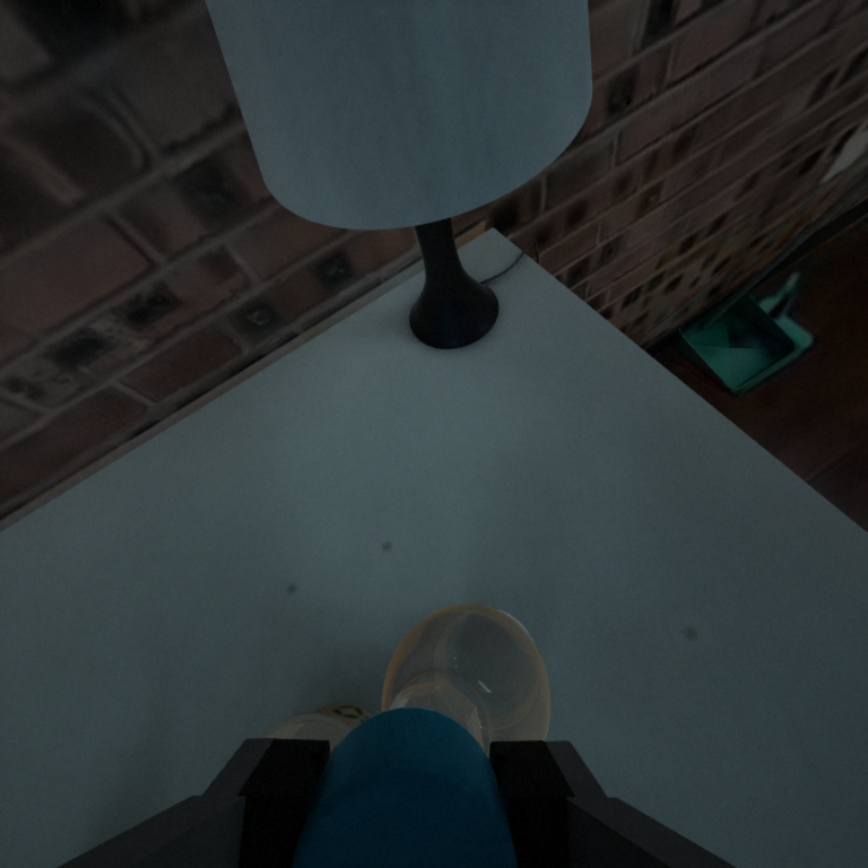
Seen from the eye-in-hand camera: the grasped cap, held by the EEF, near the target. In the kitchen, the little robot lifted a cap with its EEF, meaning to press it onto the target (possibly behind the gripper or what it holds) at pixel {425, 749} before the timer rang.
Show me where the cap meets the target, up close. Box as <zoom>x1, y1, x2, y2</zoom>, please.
<zoom>190, 528, 530, 868</zoom>
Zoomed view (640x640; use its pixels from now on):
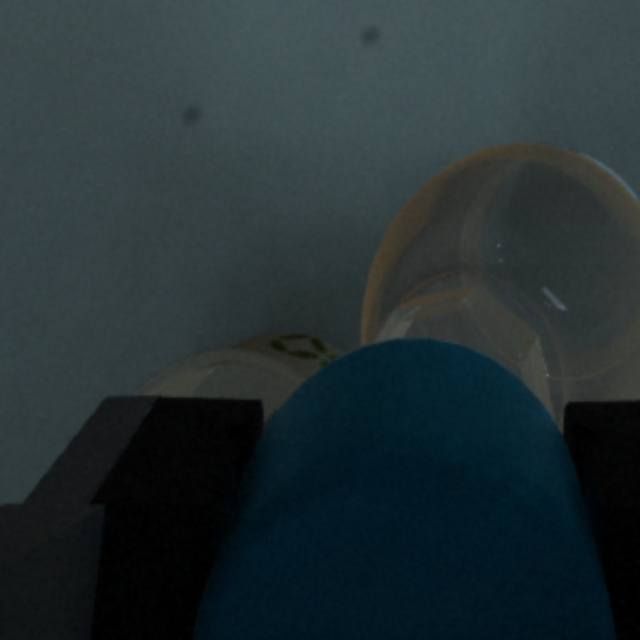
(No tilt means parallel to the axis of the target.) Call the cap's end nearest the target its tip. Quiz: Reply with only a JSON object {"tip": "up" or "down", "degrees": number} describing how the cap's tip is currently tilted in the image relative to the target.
{"tip": "up", "degrees": 18}
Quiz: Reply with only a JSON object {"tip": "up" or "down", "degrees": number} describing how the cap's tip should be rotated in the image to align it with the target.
{"tip": "down", "degrees": 18}
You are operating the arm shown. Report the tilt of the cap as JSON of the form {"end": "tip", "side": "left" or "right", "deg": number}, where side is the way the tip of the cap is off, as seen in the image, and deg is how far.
{"end": "tip", "side": "left", "deg": 13}
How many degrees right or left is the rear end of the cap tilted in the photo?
13° right.
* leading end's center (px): (410, 514)
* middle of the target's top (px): (443, 416)
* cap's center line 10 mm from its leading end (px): (406, 622)
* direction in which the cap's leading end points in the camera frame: [-0.04, 0.12, 0.99]
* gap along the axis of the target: 26 mm
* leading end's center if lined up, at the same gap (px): (380, 505)
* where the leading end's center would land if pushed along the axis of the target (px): (466, 422)
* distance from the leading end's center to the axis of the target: 3 mm
